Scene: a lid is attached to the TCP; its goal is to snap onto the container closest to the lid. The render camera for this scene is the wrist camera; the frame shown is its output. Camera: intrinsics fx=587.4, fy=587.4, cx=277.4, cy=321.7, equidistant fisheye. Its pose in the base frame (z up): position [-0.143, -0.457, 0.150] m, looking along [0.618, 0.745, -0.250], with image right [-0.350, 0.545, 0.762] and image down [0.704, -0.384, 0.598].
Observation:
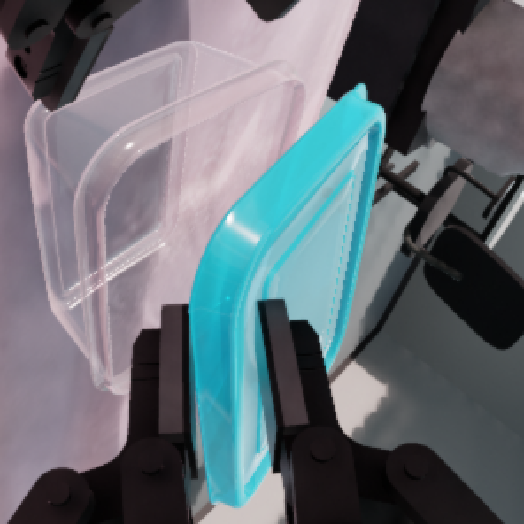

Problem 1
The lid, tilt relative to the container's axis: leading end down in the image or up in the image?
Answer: Down

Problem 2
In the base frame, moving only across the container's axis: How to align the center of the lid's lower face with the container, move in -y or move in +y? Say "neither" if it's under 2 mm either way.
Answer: +y

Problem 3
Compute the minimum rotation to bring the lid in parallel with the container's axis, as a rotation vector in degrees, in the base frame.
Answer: [8, 12, 0]

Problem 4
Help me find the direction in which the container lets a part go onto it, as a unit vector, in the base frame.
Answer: [0.00, 0.00, -1.00]

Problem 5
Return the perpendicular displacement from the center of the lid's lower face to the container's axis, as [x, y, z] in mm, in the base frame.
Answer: [3.1, 4.9, 0.0]
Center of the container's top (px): (202, 250)
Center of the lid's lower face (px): (283, 315)
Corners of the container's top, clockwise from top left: (97, 171), (317, 64), (255, 290), (112, 410)

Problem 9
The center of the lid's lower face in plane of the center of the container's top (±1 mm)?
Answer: No
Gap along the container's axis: 43.1 mm
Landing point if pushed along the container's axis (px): (196, 248)
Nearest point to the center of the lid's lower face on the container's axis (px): (287, 316)
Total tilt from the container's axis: 14°
